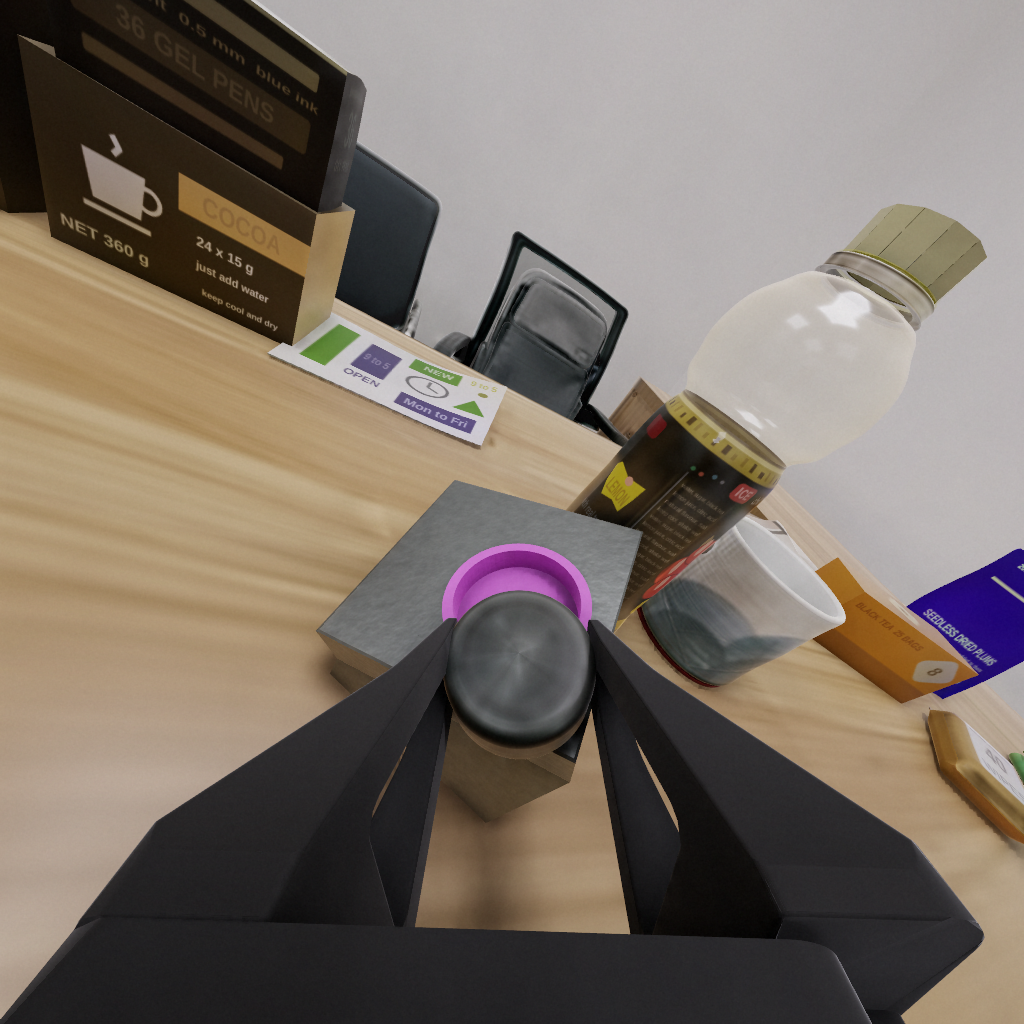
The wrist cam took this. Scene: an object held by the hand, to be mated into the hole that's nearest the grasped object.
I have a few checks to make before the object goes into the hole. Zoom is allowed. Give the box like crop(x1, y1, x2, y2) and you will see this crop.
crop(270, 430, 850, 1010)
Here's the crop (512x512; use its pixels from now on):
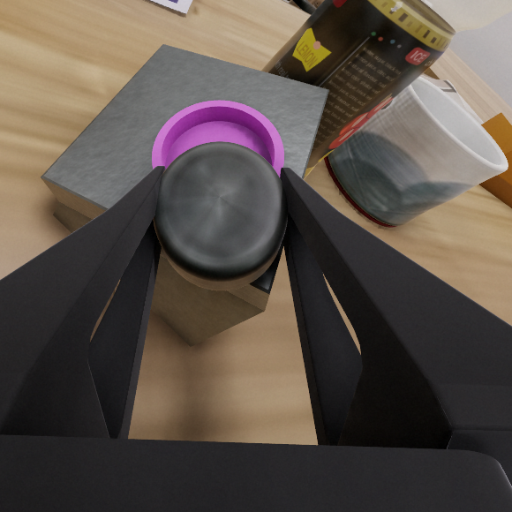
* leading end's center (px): x=220, y=217
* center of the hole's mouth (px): x=217, y=149
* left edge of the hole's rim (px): x=161, y=152
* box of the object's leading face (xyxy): [158, 161, 282, 291]
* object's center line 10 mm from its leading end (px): x=220, y=206
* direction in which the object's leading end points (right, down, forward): [0.02, 0.68, 0.74]
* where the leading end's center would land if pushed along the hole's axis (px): x=220, y=221
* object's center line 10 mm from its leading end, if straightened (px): x=219, y=204
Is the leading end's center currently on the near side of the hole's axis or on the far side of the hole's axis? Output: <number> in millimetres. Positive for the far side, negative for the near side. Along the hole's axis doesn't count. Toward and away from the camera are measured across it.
-29.4
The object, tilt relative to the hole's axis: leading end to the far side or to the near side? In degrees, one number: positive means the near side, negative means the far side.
-4
